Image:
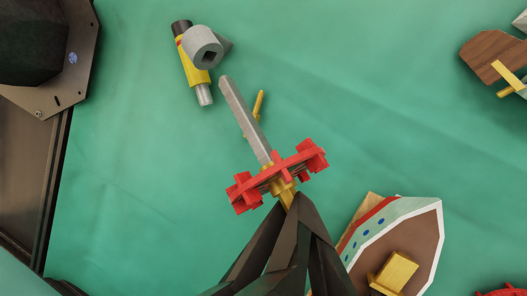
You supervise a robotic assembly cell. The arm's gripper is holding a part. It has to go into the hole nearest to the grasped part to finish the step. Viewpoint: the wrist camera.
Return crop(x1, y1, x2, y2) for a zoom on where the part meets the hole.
crop(170, 20, 270, 120)
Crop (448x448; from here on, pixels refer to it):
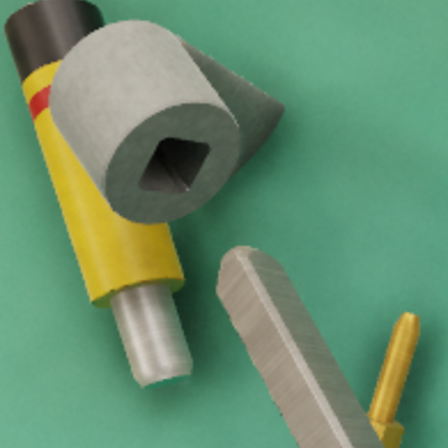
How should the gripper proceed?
Swing the part's tail end 5° right and 4° away from the camera, pivoting on its leading end. Twist it 3° counterclockwise, as seen from its tail end. Move the part 1.8 mm away from the camera. Then push it straight in.
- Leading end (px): (237, 258)
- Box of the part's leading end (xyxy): [216, 241, 259, 275]
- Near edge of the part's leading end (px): (229, 246)
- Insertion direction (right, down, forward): [-0.55, -0.80, 0.22]
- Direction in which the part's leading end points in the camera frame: [-0.46, -0.84, 0.29]
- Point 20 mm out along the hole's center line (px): (232, 249)
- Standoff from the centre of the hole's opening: 23.2 mm
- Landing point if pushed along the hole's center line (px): (170, 161)
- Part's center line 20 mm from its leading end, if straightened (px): (299, 347)
